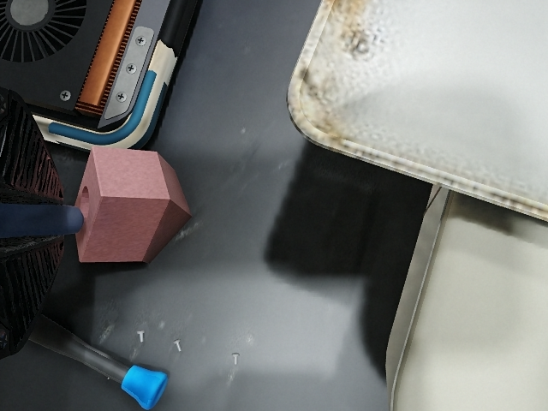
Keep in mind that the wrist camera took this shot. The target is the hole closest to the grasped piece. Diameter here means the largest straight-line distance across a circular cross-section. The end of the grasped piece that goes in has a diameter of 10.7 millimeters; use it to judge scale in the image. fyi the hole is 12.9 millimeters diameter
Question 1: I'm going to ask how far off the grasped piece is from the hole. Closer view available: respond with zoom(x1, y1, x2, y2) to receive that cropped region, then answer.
zoom(0, 150, 140, 290)
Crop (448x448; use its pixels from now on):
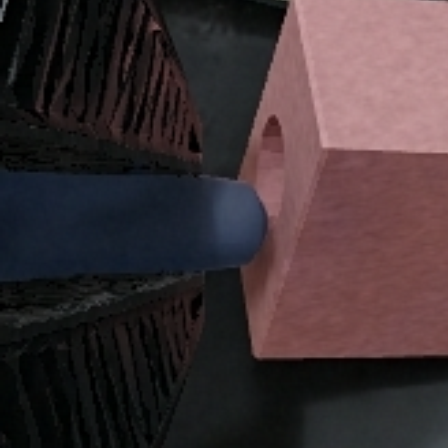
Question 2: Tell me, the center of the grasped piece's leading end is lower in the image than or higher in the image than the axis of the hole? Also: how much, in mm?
5.8 mm lower
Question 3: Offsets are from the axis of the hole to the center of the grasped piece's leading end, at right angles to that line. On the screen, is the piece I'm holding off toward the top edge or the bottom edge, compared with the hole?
bottom
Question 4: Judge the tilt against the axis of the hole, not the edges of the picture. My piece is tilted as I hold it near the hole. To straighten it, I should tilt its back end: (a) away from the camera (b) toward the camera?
a
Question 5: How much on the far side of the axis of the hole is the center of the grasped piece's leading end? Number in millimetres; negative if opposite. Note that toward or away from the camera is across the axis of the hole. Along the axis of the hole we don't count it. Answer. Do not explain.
-2.9
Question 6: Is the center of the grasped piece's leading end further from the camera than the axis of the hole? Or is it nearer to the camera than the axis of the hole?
nearer
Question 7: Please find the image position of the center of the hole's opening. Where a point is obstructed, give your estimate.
(270, 172)
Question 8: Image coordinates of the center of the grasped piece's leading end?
(260, 223)
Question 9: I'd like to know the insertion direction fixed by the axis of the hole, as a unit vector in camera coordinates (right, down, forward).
[0.85, 0.03, 0.52]
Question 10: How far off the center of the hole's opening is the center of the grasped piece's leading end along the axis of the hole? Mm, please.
1.6 mm
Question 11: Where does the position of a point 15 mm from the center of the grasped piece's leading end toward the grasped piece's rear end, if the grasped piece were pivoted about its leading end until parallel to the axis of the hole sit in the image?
(115, 220)
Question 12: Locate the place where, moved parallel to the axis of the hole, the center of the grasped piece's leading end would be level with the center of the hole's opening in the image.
(274, 224)
